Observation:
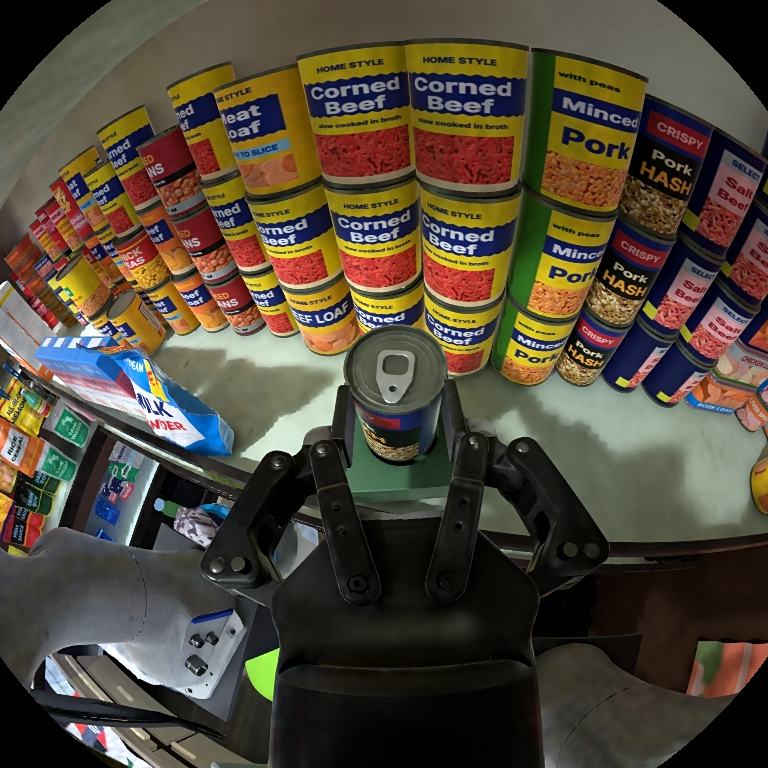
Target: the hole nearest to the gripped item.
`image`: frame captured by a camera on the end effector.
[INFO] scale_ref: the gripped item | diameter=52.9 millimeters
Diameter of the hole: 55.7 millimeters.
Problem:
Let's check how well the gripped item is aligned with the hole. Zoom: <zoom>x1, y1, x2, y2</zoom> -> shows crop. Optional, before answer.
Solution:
<zoom>310, 320, 510, 520</zoom>
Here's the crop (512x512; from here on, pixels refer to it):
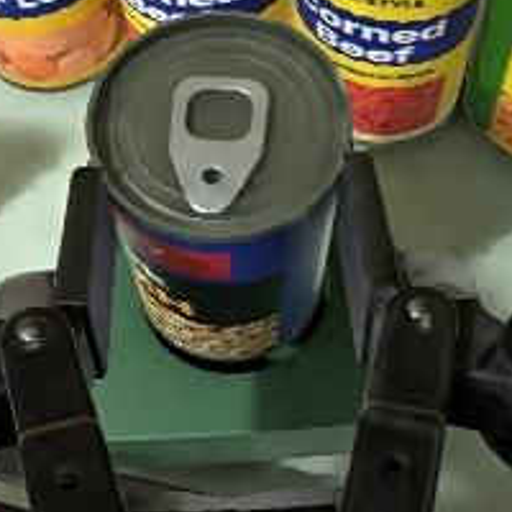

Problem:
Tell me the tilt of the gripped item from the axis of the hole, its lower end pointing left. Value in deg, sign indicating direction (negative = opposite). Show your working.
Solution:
Lower end at (230, 271)
50 mm back along its center line: (224, 190)
If it were straight, that would be at (212, 180)
The difference has a component of 10.2 px right
At about 4.34 px/mm, that's 10.2 / 4.34 = 2.4 mm
Its tail end leans asin(2.4 / 50) = 3° that way, so its lower end points left
So: +3

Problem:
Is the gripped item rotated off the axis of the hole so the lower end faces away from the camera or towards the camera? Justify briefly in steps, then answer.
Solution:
Lower end at (230, 271)
50 mm back along its center line: (224, 190)
If it were straight, that would be at (212, 180)
The difference has a component of 11.0 px towards the camera
At about 3.71 px/mm, that's 11.0 / 3.71 = 3.0 mm
Its tail end leans asin(3.0 / 50) = 3° that way, so its lower end points away from the camera
So: Away

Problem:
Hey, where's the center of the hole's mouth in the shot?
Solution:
(234, 282)

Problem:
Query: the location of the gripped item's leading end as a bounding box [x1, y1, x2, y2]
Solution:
[137, 189, 323, 361]

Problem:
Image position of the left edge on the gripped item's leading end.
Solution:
(137, 287)

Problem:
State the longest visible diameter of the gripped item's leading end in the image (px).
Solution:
186

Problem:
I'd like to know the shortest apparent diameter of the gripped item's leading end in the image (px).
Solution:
171

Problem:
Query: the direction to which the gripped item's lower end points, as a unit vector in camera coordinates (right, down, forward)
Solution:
[0.07, 0.49, 0.87]

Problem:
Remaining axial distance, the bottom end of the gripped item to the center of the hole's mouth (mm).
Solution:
7.3 mm

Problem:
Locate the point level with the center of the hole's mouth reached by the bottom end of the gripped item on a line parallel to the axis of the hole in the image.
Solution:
(232, 282)

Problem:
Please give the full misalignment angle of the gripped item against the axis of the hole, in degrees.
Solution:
4
